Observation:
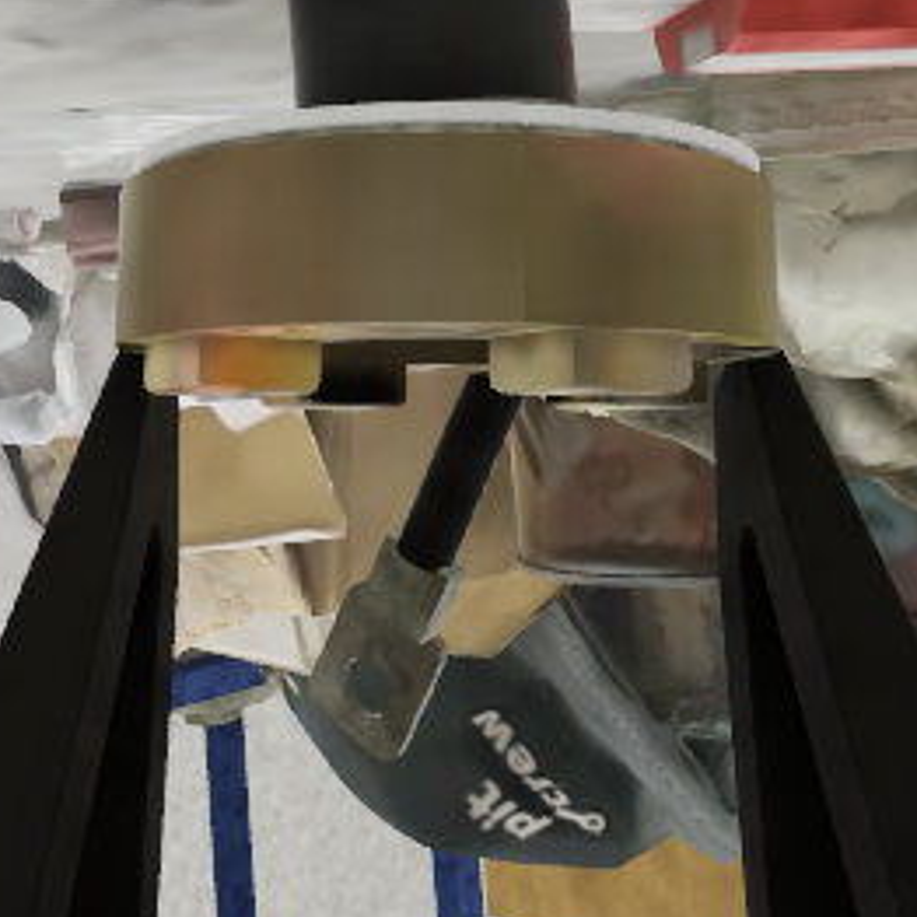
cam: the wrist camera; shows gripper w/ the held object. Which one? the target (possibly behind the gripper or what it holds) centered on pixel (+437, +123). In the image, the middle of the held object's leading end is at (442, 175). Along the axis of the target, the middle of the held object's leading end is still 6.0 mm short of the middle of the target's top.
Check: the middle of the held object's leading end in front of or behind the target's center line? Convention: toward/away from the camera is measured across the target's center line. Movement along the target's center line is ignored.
in front
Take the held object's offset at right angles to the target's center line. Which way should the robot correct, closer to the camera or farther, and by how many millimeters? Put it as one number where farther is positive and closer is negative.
+10 mm
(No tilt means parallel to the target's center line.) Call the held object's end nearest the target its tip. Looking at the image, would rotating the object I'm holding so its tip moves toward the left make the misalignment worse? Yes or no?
No
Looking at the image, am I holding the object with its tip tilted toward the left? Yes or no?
No
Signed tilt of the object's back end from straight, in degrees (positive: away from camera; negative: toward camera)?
-5°
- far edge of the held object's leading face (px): (445, 224)
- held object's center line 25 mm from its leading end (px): (443, 475)
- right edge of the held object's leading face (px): (753, 174)
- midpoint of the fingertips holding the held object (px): (445, 364)
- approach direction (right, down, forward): [-0.08, -0.99, 0.11]
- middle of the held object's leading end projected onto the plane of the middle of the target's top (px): (437, 106)
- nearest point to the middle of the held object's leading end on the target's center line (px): (443, 187)
